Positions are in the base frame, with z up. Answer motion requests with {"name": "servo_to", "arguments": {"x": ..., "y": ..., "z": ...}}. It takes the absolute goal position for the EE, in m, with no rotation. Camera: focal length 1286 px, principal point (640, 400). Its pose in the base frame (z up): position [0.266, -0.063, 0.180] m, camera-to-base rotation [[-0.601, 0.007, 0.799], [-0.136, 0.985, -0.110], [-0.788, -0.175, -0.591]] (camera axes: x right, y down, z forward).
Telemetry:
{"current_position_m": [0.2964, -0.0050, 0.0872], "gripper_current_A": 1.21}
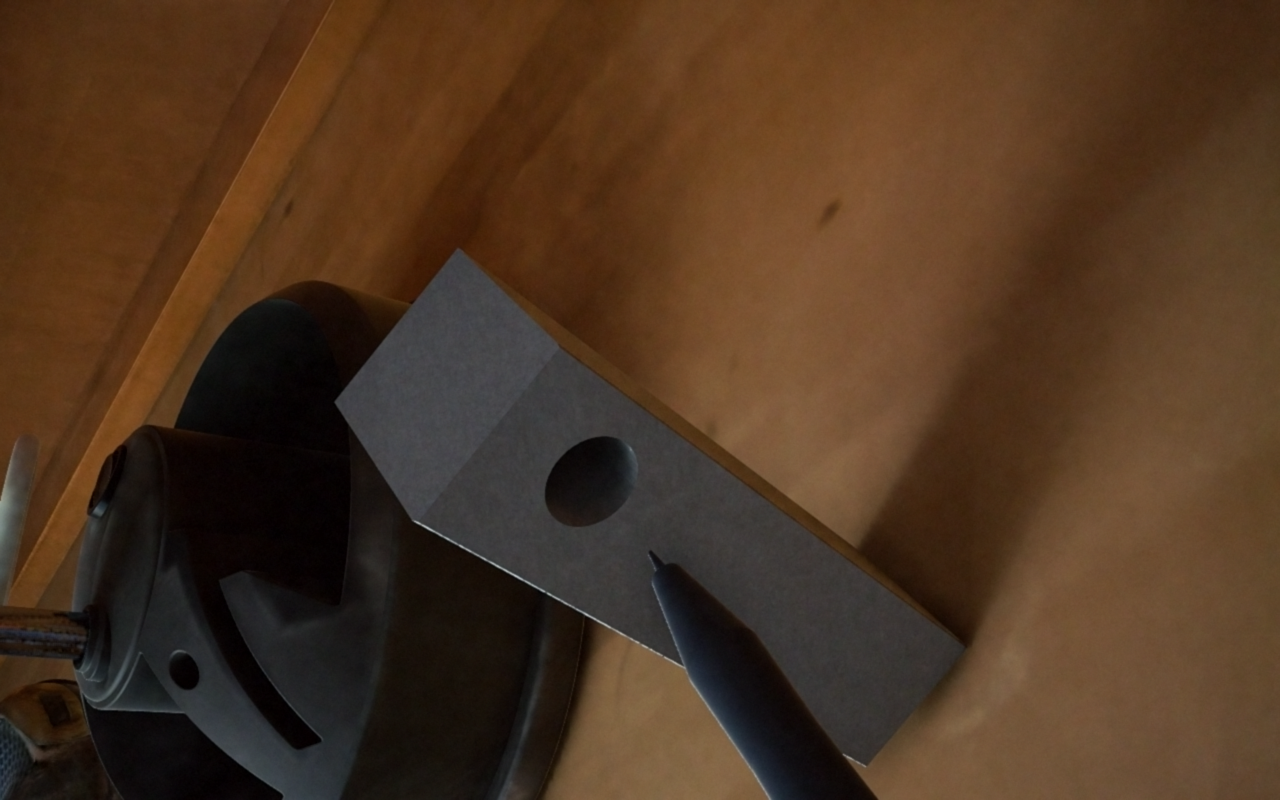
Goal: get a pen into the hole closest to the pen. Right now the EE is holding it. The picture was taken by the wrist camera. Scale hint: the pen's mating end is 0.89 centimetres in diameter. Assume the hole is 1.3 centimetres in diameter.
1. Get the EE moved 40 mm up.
{"name": "servo_to", "arguments": {"x": 0.2964, "y": -0.0050, "z": 0.1272}}
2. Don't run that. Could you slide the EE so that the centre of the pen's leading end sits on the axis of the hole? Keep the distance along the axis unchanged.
{"name": "servo_to", "arguments": {"x": 0.2950, "y": -0.0078, "z": 0.0916}}
